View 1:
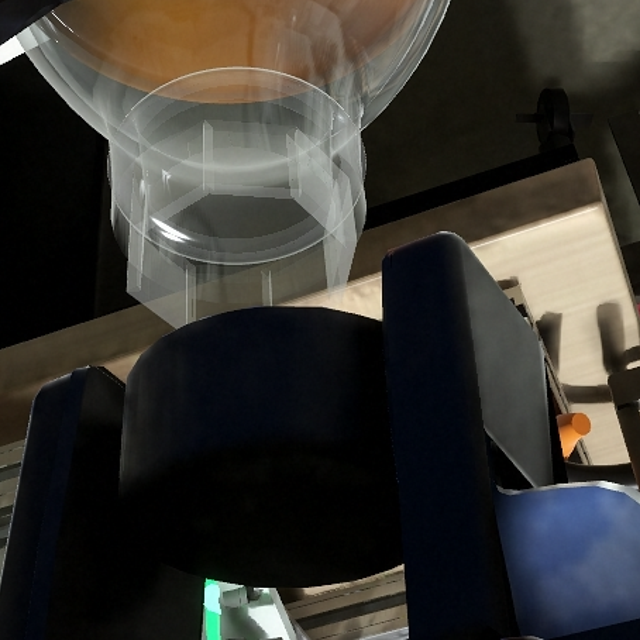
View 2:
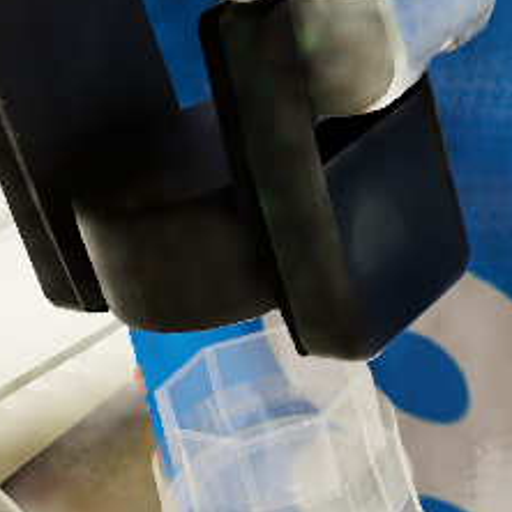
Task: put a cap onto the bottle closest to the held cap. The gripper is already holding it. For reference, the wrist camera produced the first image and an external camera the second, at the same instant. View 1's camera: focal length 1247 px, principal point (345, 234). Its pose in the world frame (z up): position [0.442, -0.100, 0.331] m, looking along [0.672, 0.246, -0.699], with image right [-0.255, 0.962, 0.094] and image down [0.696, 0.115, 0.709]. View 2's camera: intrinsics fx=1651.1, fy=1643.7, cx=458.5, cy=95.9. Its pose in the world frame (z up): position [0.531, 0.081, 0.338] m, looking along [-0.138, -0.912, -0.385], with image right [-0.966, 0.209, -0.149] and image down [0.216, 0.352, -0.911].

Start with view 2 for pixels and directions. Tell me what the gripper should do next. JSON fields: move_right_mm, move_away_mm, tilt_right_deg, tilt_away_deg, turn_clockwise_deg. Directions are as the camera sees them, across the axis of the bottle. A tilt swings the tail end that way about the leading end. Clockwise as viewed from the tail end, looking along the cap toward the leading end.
{"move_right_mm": -1.5, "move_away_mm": 3.6, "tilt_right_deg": 7, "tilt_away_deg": -2, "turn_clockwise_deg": 0}
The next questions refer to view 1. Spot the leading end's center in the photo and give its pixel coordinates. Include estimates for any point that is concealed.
(287, 395)
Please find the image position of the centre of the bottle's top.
(239, 267)
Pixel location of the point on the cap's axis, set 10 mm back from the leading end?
(287, 493)
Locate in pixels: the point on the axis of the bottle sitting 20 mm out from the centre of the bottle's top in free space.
(247, 425)
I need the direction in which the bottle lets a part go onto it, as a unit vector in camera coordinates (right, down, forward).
[-0.09, -0.71, 0.70]
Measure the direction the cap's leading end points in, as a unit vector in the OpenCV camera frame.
[-0.03, -0.78, 0.62]
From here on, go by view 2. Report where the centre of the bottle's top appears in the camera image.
(261, 381)
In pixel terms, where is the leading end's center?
(246, 255)
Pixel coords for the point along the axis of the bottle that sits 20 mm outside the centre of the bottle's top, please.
(224, 222)
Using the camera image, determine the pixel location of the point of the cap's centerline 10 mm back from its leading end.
(215, 172)
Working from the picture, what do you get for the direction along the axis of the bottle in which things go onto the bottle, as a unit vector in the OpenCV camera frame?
[0.15, 0.91, 0.39]
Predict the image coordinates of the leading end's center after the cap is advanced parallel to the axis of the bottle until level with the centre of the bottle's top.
(278, 394)
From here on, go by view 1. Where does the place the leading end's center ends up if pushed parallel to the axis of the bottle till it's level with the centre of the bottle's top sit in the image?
(277, 261)
